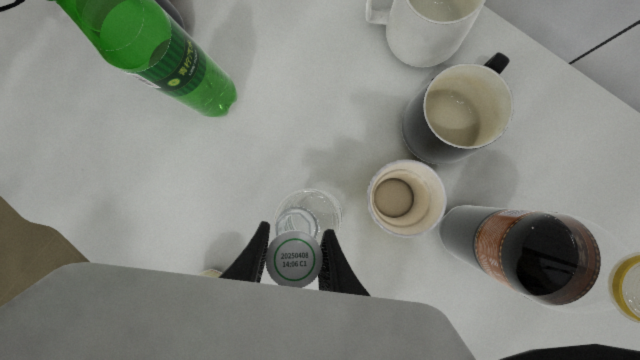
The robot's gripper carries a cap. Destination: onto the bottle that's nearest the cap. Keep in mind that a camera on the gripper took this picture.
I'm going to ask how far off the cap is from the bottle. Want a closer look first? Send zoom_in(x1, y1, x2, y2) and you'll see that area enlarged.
zoom_in(220, 170, 370, 320)
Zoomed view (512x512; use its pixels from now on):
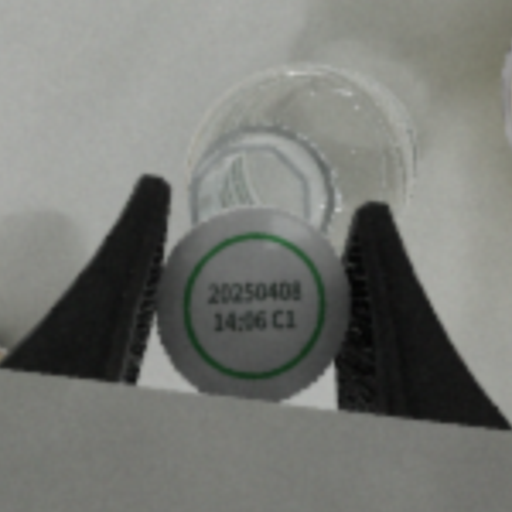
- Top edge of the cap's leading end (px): [250, 204]
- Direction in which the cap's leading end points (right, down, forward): [-0.13, 0.17, 0.98]

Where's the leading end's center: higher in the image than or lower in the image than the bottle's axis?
Lower

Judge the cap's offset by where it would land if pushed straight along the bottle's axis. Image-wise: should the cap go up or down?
Up
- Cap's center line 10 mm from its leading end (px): [253, 303]
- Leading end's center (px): [250, 297]

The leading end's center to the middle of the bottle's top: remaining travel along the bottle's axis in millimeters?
Can't tell exactly when looking along the axis: probably 20 to 42 mm. A look from the side would help.

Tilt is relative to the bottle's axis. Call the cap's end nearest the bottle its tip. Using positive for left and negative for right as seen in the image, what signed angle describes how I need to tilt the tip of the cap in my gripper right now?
-13°
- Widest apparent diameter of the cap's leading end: 191 px
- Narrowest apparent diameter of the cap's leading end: 183 px
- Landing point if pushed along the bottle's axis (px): [277, 267]
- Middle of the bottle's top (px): [249, 205]
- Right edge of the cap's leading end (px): [341, 297]

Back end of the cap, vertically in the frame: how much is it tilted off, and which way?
7°, up

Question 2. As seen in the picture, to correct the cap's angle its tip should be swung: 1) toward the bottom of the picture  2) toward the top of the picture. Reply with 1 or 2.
2
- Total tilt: 15 deg
